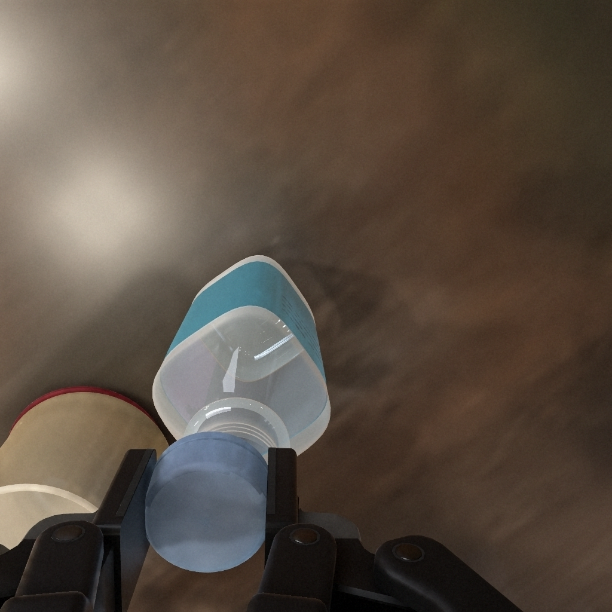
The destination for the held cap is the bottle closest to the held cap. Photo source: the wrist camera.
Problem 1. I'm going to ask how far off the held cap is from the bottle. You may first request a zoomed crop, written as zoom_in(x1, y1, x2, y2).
zoom_in(100, 380, 310, 590)
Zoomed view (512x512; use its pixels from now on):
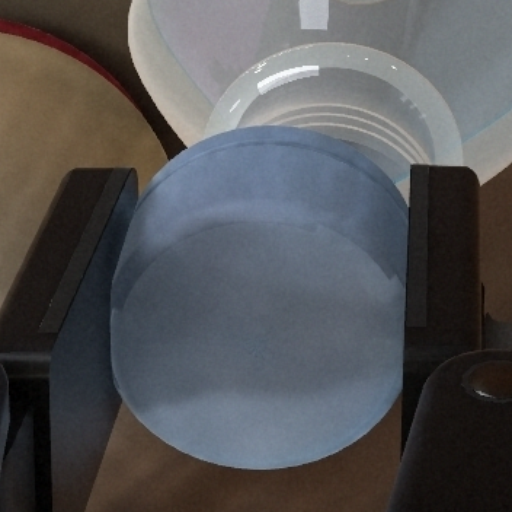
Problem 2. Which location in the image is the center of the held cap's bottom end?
(273, 254)
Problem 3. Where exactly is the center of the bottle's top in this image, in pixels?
(322, 236)
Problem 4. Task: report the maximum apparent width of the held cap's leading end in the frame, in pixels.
294
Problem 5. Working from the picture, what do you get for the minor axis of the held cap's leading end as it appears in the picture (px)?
255
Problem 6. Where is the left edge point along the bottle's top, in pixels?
(203, 220)
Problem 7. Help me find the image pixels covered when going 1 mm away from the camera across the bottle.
7.9
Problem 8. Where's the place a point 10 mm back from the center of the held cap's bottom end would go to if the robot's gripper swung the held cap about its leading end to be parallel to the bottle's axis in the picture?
(263, 308)
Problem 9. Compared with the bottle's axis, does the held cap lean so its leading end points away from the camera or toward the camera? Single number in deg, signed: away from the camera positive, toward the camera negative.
-1
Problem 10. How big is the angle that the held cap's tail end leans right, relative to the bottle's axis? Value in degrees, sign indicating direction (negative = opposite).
1
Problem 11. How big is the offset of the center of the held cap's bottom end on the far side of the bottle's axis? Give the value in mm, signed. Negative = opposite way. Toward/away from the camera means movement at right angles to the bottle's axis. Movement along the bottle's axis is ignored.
-2.8
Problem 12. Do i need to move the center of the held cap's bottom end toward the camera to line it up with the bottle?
no
